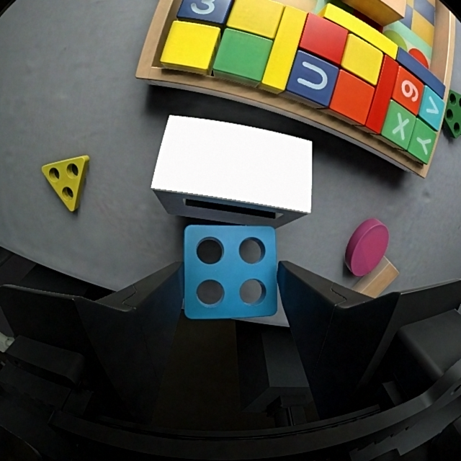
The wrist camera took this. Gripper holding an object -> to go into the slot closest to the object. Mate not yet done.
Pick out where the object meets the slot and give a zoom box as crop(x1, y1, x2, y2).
crop(140, 200, 350, 410)
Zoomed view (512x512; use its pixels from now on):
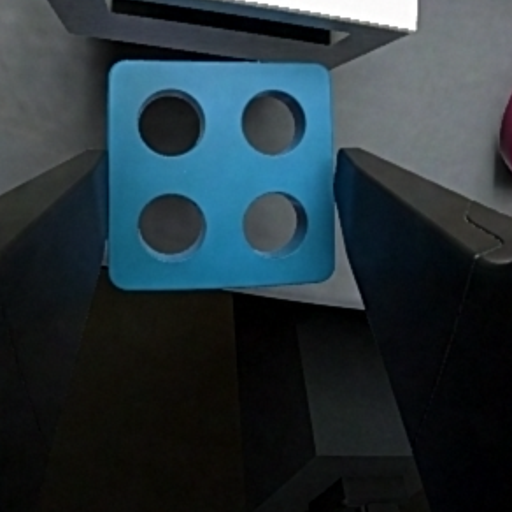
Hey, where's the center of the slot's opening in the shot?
(226, 21)
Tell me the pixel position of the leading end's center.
(219, 65)
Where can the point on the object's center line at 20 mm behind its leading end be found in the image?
(220, 164)
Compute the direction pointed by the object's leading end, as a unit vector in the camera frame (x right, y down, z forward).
[-0.01, -0.98, 0.18]
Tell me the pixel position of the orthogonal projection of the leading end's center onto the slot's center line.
(220, 65)
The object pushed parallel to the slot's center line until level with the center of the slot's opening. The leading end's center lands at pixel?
(225, 21)
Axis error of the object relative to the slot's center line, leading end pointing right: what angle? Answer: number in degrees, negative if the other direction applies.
-8
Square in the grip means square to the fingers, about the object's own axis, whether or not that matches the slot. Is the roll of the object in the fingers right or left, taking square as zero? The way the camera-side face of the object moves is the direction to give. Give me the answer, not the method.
Right
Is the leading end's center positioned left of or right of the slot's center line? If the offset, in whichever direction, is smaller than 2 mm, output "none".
none
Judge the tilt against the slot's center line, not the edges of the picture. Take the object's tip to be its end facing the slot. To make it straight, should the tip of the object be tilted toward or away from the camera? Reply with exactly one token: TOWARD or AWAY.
TOWARD
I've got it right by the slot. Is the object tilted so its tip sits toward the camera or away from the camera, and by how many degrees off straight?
Tip away from the camera, 2°
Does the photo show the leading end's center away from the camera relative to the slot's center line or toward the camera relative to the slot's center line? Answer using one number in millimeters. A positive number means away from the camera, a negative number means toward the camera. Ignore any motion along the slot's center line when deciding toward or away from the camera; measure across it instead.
0.2
